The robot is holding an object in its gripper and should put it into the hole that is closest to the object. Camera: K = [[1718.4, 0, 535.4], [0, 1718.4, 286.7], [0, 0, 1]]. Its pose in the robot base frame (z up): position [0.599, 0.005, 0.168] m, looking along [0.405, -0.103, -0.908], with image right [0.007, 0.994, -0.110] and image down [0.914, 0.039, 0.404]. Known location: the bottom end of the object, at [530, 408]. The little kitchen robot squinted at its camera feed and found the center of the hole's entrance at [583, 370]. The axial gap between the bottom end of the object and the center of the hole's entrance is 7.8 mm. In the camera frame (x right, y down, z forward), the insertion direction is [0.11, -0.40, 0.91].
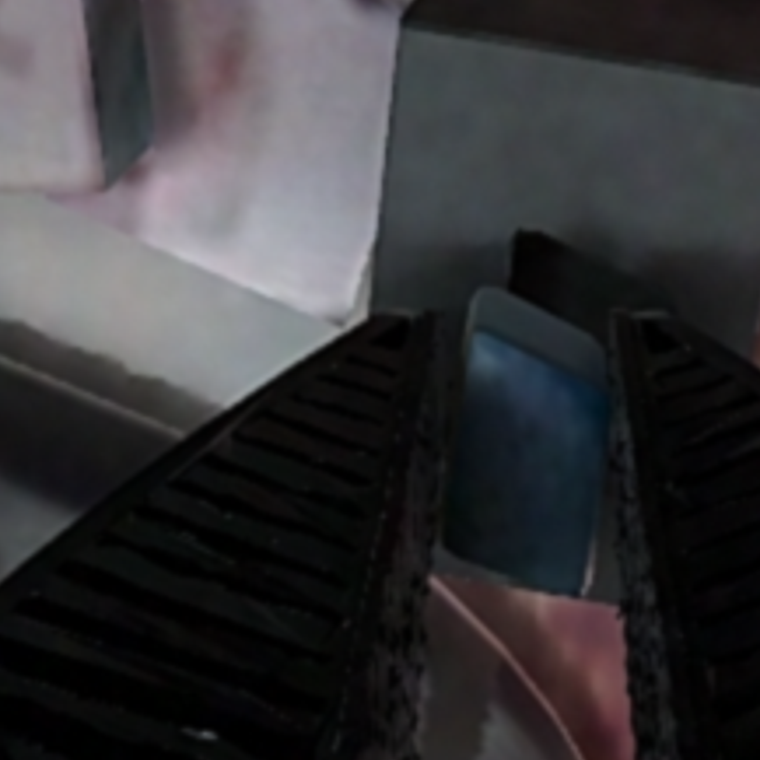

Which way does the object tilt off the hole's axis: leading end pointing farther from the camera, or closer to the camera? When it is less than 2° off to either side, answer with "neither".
farther
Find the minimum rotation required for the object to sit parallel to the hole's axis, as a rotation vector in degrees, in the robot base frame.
[6, 11, 0]
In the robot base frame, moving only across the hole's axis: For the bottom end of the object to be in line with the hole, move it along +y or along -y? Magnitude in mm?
3.8 mm +y
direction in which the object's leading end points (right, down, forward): [0.01, -0.23, 0.97]
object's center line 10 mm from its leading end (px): [529, 446]
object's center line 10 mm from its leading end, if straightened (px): [516, 467]
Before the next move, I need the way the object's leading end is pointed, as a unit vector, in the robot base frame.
[0.19, -0.10, -0.98]
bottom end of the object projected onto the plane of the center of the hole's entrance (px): [540, 367]
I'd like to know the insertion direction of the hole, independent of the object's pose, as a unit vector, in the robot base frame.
[0.00, 0.00, -1.00]
